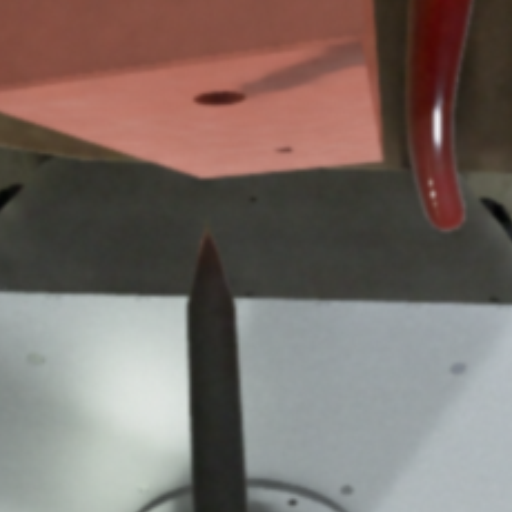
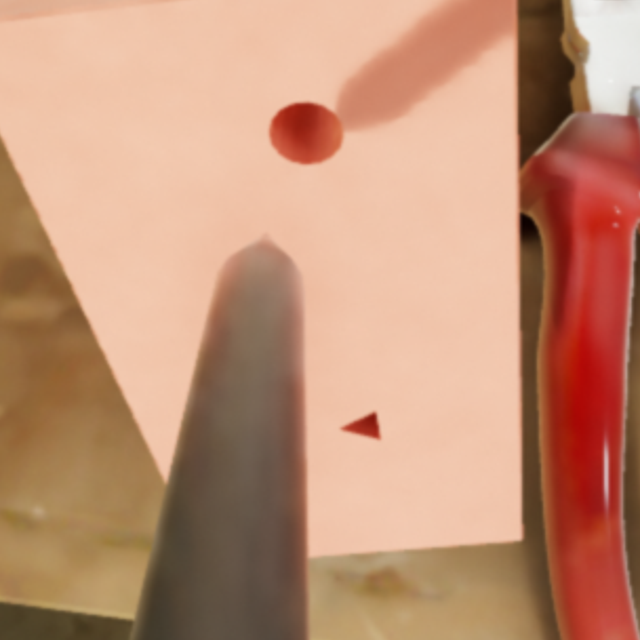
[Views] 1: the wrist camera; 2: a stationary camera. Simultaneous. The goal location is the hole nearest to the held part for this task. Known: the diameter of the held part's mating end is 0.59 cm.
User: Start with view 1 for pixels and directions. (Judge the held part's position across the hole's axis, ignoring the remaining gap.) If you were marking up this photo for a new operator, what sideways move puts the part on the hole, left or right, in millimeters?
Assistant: Right, 3 mm
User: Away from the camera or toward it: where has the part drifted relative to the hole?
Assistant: Toward it
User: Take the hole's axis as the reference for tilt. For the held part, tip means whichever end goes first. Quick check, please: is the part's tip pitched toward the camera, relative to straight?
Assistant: No
